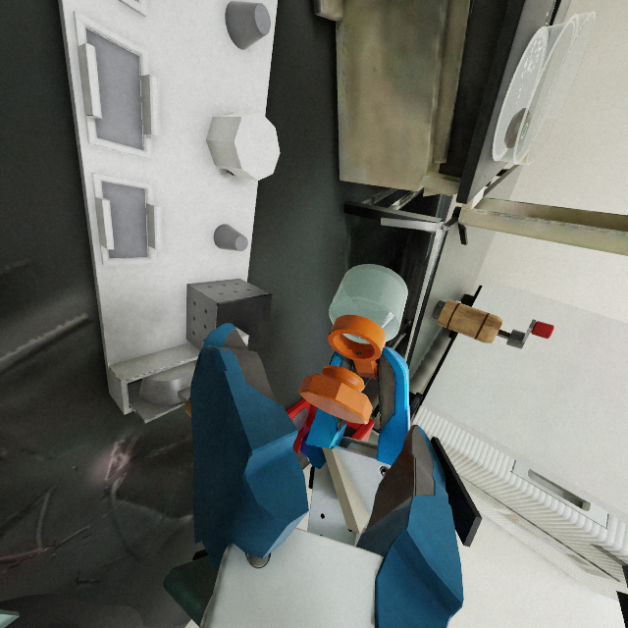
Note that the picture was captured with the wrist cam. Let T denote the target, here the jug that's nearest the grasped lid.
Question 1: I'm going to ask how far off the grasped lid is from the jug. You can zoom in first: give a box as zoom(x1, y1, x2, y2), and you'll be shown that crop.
zoom(280, 300, 410, 430)
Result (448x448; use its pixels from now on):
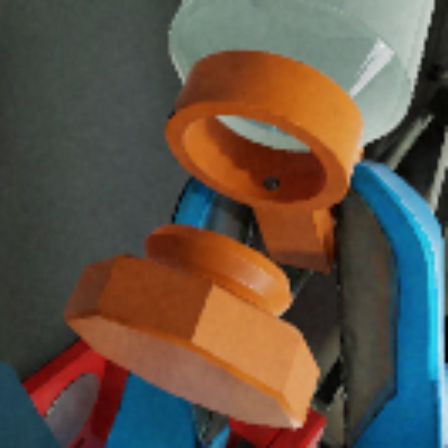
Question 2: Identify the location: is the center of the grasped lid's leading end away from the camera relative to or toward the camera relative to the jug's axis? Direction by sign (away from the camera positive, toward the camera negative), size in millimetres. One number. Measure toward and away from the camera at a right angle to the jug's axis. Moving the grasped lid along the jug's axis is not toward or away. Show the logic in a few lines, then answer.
Leading end at [221, 259], jug at [253, 160]
Gap along the axis ≈ 24.3 mm
Pushed straight in, it lands at [257, 157]
Its miss has a component of 4.7 px toward the camera
Scale that way ≈ 2.38 px/mm
Offset = 4.7 / 2.38 = 2.0 mm
Answer: -2.0
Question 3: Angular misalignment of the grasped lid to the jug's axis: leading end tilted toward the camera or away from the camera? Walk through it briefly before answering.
Leading end at [221, 259]
20 mm back along its center line: [183, 357]
If it were straight, that would be at [187, 356]
The difference has a component of 3.2 px away from the camera
At about 1.67 px/mm, that's 3.2 / 1.67 = 1.9 mm
Its rear end leans asin(1.9 / 20) = 5° that way, so its leading end points toward the camera
Answer: Toward
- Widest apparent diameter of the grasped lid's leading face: 151 px
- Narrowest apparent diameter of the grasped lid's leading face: 46 px
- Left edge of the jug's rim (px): [183, 134]
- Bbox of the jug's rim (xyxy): [183, 114, 327, 202]
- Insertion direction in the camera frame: [0.38, -0.75, 0.55]
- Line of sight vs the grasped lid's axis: 72°
